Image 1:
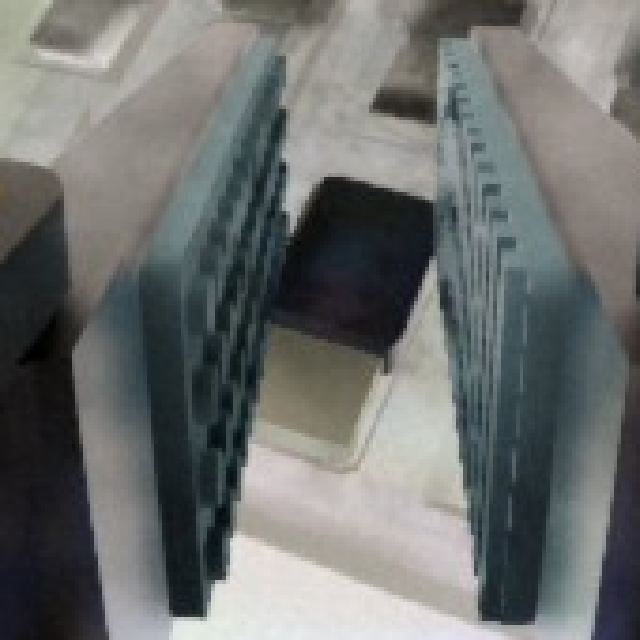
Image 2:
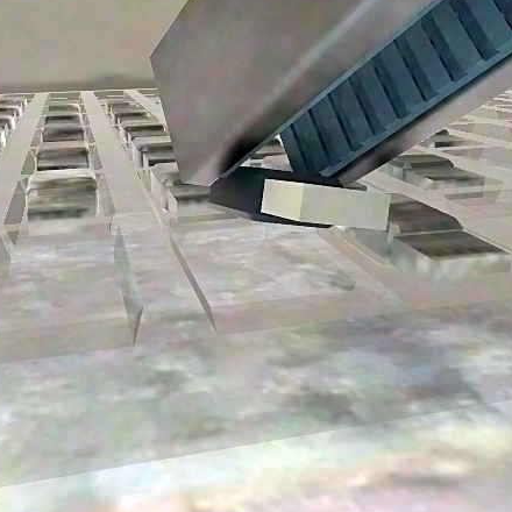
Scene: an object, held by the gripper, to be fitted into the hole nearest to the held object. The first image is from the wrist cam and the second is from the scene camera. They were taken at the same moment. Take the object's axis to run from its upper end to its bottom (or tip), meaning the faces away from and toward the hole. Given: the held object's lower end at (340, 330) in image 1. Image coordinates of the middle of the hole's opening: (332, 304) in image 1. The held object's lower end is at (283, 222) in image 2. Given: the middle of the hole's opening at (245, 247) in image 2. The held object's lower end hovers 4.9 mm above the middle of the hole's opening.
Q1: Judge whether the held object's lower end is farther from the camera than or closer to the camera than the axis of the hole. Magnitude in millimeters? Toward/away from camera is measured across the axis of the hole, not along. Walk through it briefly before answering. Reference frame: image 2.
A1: Image 2: bottom at (283, 222), hole at (245, 247)
Image 1: bottom at (340, 330), hole at (332, 304)
Let g be the gap along the axis, d the offset away from image 2's camera, and s the offset to the right in image 2
s ≈ 5.5 mm
In image 2 it looks 3.7 mm out along the axis: 0.93 g + 0.36 d - 0.01 s = 3.7
In image 1 it looks -0.8 mm across the axis (right is positive): 0.96 d + 0.26 s = -0.8
Solving: g = 4.9 mm, d = -2.3 mm
Final answer: closer, 2.3 mm

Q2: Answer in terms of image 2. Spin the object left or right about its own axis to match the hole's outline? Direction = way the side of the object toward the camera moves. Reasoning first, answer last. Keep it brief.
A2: Across its bottom, its midline runs from (237, 217) to (327, 226)
Matched to the hole, that would run from (235, 217) to (329, 227)
So it's rolled about 6° right
Final answer: left

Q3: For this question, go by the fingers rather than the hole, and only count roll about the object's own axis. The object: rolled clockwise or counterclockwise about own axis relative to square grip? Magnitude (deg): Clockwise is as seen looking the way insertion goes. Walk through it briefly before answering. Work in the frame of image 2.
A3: Across its bottom, its midline runs from (237, 217) to (327, 226)
Square in the fingers, that would run from (246, 219) to (317, 224)
So it's rolled about 18° clockwise
Final answer: clockwise, 18°

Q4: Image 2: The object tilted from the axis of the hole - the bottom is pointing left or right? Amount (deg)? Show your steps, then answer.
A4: Bottom at (283, 222)
10 mm back along its center line: (293, 152)
If it were straight, that would be at (285, 153)
The difference has a component of 8.2 px right
At about 7.26 px/mm, that's 8.2 / 7.26 = 1.1 mm
Its upper end leans asin(1.1 / 10) = 6° that way, so its bottom points left
Final answer: left, 6°

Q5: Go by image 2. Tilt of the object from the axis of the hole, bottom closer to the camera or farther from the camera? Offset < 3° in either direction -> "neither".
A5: closer

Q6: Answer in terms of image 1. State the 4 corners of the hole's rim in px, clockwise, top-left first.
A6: (318, 154), (471, 192), (349, 477), (191, 419)

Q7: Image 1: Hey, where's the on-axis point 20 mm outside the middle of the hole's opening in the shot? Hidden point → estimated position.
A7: (272, 216)

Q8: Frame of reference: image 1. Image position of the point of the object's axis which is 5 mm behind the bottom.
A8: (339, 305)

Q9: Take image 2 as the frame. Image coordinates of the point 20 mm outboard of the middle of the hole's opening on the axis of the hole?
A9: (246, 114)

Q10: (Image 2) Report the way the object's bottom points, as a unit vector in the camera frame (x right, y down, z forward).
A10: [-0.13, 0.99, 0.03]

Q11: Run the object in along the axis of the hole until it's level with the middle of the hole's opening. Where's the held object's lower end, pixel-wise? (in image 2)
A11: (283, 254)

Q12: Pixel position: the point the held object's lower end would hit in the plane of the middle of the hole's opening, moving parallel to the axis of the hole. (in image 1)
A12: (353, 349)

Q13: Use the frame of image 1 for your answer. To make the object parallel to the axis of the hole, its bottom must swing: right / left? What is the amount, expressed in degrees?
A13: right, 14°

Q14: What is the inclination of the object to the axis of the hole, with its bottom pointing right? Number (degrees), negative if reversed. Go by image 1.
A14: -14
